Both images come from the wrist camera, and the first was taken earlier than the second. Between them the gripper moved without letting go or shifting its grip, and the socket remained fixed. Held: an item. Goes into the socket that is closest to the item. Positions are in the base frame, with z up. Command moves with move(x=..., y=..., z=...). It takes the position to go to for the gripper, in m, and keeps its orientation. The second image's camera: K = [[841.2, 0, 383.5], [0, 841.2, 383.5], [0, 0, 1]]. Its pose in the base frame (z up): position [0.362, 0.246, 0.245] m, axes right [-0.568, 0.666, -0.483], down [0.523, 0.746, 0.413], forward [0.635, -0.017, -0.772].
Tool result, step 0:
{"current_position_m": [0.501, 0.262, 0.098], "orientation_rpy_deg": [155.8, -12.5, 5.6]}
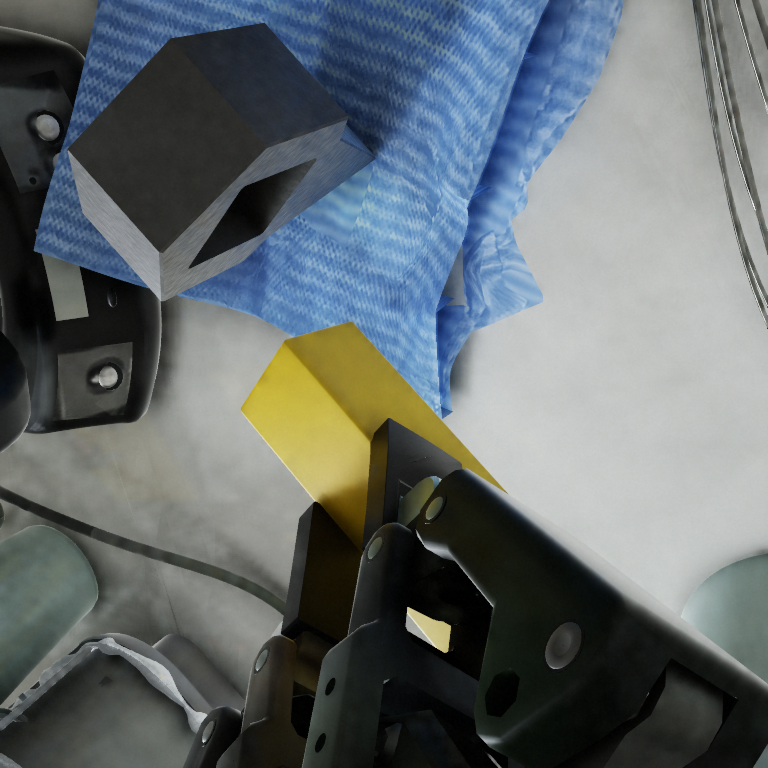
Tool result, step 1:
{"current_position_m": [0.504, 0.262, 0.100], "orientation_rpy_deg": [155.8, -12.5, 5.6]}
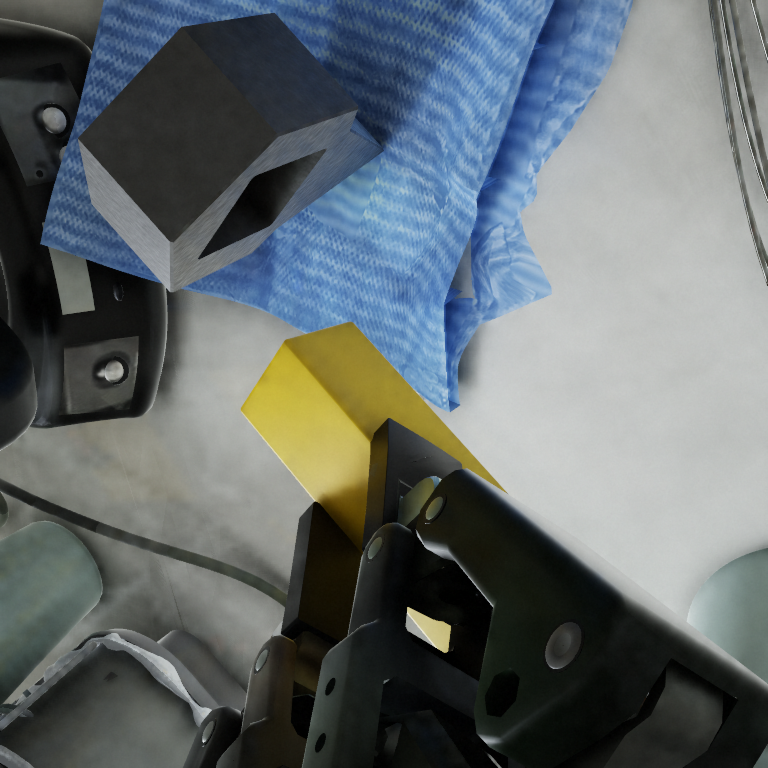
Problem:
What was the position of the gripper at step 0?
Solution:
[0.501, 0.262, 0.098]
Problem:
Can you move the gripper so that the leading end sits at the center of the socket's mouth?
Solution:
move(x=0.488, y=0.225, z=0.085)
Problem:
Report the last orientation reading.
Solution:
[155.8, -12.5, 5.6]
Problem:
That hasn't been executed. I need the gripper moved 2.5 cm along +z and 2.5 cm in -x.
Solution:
move(x=0.479, y=0.262, z=0.125)
